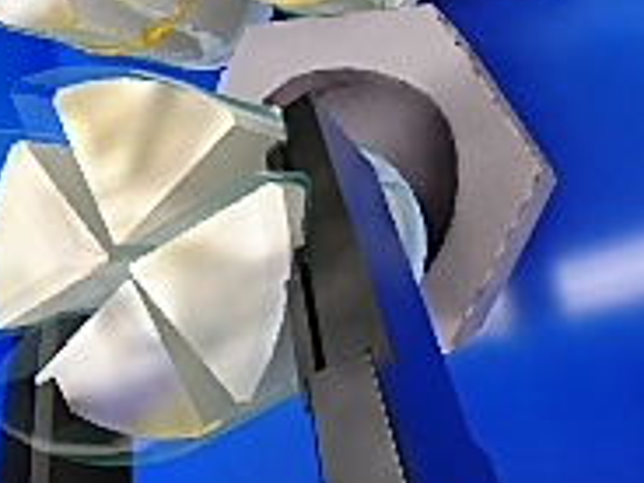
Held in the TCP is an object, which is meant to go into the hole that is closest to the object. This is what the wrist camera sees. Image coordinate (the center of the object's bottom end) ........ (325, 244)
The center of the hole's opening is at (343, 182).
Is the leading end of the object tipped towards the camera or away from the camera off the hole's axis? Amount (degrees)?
Towards, 1°
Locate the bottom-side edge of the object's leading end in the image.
(323, 348)
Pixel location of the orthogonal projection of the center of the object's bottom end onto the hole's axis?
(330, 180)
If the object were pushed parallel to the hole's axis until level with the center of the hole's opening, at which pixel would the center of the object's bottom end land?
(339, 243)
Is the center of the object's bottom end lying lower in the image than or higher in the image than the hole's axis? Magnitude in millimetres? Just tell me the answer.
Lower, 11 mm
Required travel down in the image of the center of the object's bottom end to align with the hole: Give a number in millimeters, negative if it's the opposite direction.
-11
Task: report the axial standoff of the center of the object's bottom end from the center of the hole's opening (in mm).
8 mm
